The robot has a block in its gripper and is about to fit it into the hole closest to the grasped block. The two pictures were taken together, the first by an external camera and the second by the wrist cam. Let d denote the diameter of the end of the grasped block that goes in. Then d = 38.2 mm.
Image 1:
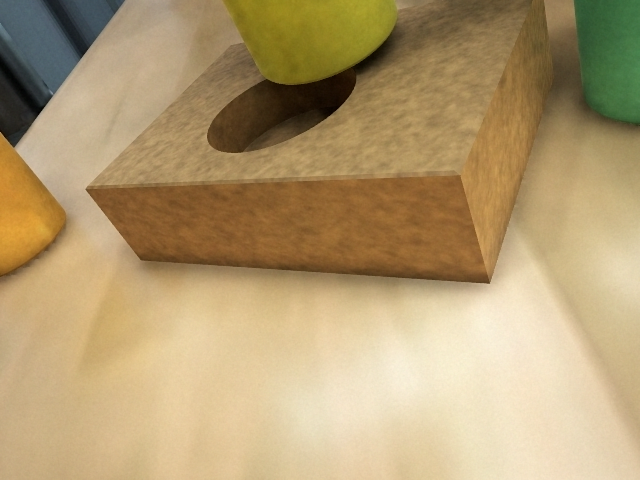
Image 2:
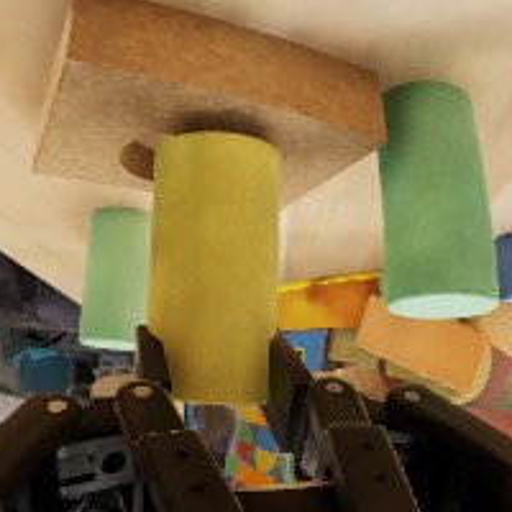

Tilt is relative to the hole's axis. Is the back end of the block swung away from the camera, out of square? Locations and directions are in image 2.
Yes
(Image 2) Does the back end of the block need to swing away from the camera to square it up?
No
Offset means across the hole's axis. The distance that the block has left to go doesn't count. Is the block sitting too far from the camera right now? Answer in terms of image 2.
No
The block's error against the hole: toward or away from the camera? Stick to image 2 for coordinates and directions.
Toward
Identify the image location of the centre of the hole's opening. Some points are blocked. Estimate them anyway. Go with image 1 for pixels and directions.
(279, 104)
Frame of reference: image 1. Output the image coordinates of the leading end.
(326, 39)
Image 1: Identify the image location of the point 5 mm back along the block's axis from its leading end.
(319, 22)
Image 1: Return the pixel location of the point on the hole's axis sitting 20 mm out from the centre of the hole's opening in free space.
(243, 27)
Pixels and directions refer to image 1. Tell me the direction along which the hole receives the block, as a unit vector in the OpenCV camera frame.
[0.36, 0.72, 0.59]
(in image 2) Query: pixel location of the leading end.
(217, 152)
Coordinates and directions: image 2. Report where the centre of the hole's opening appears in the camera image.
(177, 162)
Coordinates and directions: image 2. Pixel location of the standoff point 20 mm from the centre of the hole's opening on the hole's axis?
(174, 217)
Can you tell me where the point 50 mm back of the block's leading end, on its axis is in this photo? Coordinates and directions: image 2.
(211, 317)
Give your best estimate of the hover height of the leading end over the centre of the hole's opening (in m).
0.0049 m
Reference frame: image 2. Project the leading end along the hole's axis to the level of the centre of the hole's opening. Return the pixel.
(217, 138)
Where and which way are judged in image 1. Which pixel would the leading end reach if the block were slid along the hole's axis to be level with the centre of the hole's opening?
(333, 56)
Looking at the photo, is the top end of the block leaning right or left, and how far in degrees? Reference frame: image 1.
Left, 2.1°
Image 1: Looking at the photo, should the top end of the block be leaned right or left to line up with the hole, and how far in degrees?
Right, 2.1°
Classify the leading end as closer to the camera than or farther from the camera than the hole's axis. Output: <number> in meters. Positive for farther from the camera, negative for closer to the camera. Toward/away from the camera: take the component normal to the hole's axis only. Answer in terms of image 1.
+0.0142
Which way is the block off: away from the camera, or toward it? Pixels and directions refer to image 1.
away
